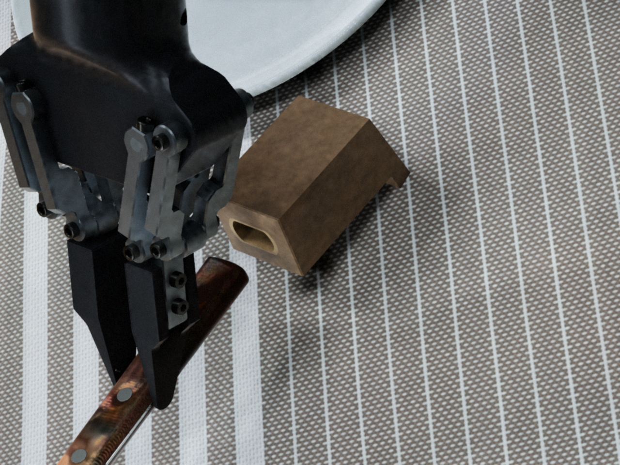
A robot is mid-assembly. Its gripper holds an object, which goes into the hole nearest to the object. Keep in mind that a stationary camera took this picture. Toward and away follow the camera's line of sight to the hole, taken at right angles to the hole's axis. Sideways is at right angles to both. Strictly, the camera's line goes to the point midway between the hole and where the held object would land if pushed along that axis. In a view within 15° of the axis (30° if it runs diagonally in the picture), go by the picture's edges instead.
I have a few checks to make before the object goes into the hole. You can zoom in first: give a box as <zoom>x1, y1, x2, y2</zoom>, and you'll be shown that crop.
<zoom>190, 210, 300, 320</zoom>
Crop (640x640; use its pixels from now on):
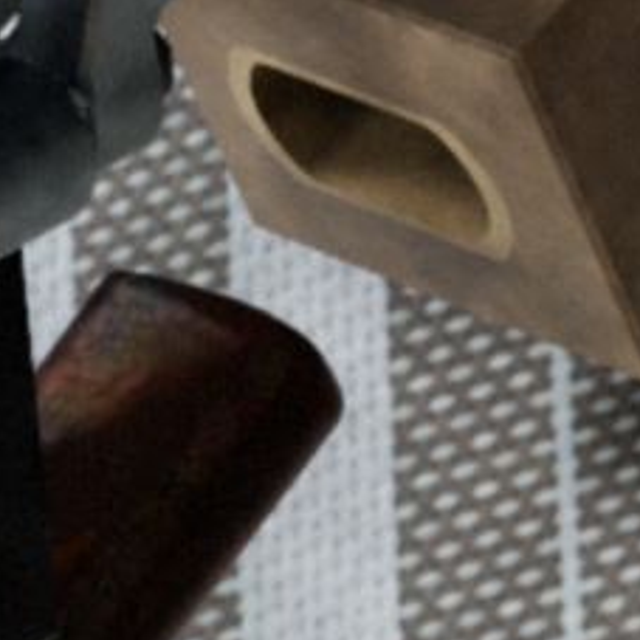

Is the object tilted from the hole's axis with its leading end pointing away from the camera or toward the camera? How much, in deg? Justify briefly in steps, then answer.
Leading end at (243, 320)
10 mm back along its center line: (153, 442)
If it were straight, that would be at (142, 432)
The difference has a component of 0.9 px away from the camera
At about 6.24 px/mm, that's 0.9 / 6.24 = 0.1 mm
Its tail end leans asin(0.1 / 10) = 1° that way, so its leading end points toward the camera
So: toward, 1 deg

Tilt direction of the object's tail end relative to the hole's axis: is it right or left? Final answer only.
right

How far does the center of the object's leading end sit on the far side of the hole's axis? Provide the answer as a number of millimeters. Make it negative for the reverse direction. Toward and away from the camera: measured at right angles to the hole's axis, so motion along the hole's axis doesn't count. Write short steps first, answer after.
Leading end at (243, 320), hole at (369, 153)
Gap along the axis ≈ 9.3 mm
Pushed straight in, it lands at (336, 217)
Its miss has a component of 69.4 px away from the camera
Scale that way ≈ 6.6 px/mm
Offset = 69.4 / 6.6 = 10.5 mm
So: 10.5
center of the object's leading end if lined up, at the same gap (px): (275, 257)
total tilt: 5 deg
